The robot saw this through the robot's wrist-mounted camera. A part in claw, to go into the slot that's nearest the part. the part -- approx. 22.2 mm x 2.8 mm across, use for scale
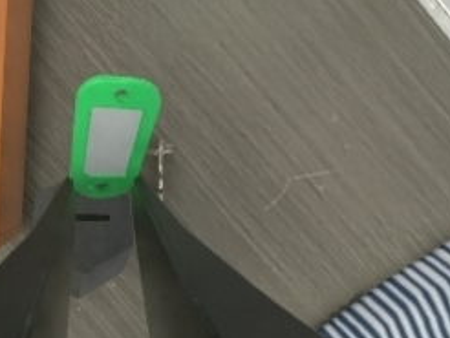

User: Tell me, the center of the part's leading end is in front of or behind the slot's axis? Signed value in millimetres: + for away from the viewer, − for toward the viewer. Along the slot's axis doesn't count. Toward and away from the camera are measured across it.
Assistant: -5.3

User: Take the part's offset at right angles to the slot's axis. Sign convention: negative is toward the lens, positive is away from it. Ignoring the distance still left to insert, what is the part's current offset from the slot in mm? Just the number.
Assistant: -5.3

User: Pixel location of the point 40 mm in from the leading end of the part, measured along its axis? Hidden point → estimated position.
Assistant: [117, 109]

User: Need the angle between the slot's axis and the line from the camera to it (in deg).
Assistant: 30 degrees

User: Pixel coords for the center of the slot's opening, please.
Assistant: [83, 217]

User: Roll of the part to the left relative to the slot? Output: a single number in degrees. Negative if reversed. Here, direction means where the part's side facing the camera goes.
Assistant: -2

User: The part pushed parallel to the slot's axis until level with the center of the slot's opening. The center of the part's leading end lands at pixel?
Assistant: [93, 229]

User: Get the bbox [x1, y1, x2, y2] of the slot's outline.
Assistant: [56, 213, 109, 221]

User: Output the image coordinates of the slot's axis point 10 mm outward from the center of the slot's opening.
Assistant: [85, 205]

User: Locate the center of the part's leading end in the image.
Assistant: [99, 195]
